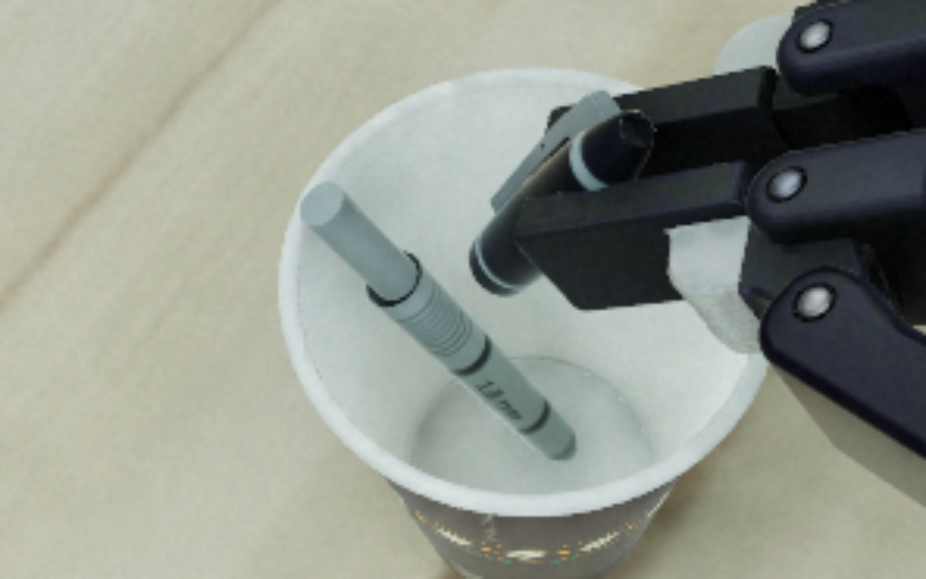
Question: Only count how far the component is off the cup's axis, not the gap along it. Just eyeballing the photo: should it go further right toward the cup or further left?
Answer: It should go further right.
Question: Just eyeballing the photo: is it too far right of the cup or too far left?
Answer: It's too far left.
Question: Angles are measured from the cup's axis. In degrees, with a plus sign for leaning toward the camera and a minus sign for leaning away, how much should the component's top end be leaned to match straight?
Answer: -7°
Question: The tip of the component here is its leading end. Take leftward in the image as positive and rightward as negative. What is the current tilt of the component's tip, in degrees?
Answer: 23°
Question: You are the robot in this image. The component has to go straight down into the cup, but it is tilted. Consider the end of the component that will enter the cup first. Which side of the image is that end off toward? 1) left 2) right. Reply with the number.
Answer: 1
